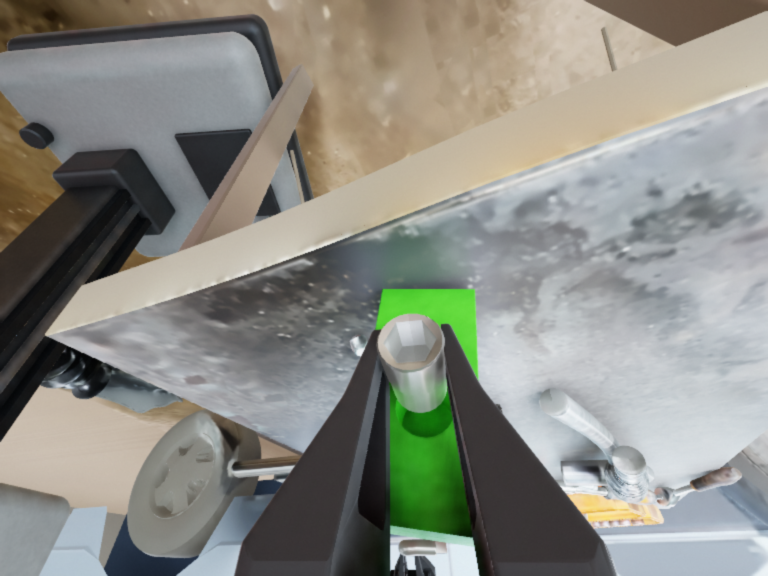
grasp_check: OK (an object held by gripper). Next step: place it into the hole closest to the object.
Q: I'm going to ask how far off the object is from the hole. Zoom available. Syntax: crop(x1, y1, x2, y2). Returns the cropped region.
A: crop(350, 280, 500, 430)
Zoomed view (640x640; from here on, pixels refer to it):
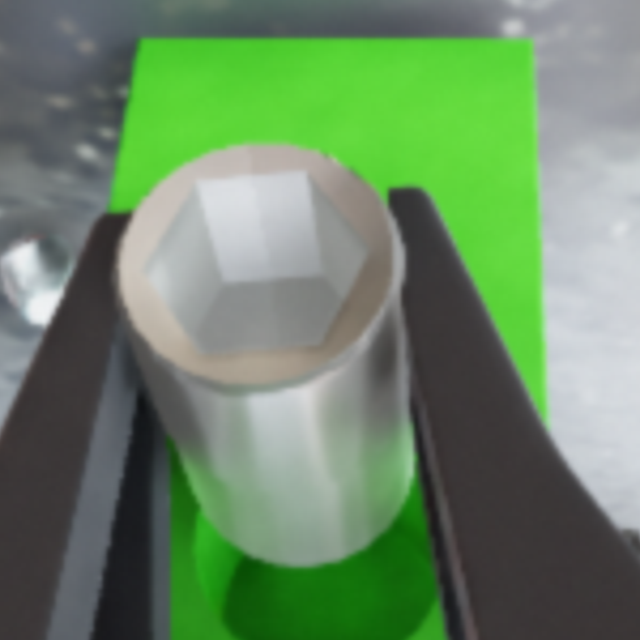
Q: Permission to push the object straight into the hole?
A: No. Shift the object 7.1 mm toward the viewer. Then guide it straight in.
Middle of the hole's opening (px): (319,540)
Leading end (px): (300,457)
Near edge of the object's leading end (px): (321,568)
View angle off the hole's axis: 21 deg
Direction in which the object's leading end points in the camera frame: [0.18, 0.63, 0.76]
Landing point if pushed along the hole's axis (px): (303,471)
